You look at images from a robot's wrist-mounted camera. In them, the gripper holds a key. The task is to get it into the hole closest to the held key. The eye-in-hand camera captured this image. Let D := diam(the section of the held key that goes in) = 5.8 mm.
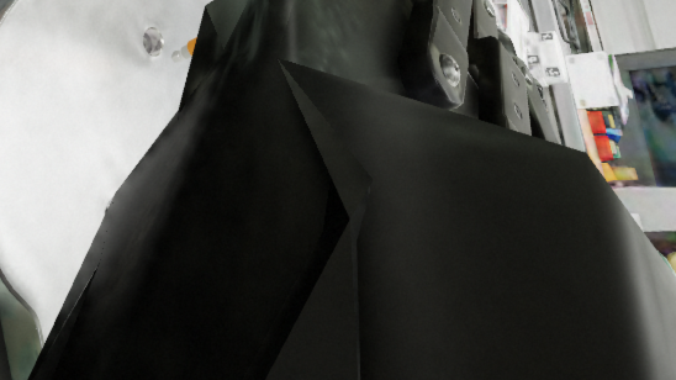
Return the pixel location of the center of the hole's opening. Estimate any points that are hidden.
(153, 41)
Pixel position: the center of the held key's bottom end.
(174, 58)
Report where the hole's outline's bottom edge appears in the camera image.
(155, 55)
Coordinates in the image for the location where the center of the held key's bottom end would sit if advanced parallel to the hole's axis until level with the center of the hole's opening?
(153, 62)
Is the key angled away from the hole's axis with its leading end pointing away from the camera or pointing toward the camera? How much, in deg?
Hard to tell from this view: somewhere between 16 degrees toward and 13 degrees away. A closer look or another angle would help.
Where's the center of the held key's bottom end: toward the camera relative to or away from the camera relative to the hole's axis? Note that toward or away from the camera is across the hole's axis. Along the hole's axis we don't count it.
Toward
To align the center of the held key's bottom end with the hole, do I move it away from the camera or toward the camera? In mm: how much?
2.6 mm away
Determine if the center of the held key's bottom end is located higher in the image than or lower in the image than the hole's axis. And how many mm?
8.8 mm lower
